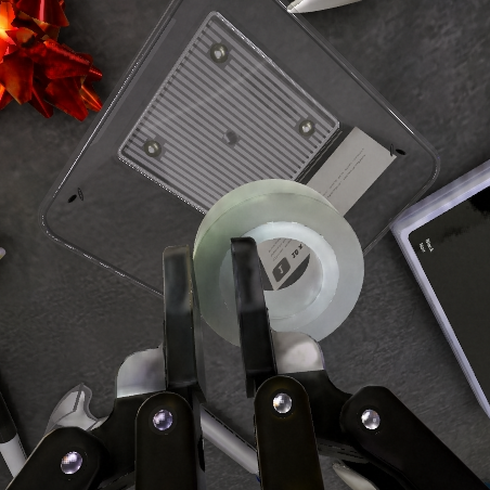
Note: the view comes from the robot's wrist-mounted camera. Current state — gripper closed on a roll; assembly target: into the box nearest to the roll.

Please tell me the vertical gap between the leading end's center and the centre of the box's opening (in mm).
5.3 mm
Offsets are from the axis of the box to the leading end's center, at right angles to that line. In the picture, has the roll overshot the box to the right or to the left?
It has overshot to the right.
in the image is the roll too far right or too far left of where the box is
too far right
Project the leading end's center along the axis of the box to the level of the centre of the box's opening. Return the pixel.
(269, 248)
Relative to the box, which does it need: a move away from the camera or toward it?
toward
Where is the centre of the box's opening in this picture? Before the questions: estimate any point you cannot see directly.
(249, 195)
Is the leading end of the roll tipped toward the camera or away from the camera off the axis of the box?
away
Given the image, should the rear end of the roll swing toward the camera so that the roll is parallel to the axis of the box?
no
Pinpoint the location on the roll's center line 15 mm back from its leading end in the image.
(277, 273)
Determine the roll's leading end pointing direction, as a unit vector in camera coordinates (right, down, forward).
[-0.13, -0.38, 0.92]
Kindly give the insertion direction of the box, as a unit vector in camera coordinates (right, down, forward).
[-0.17, -0.48, 0.86]
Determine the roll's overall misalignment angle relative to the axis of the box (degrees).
7°
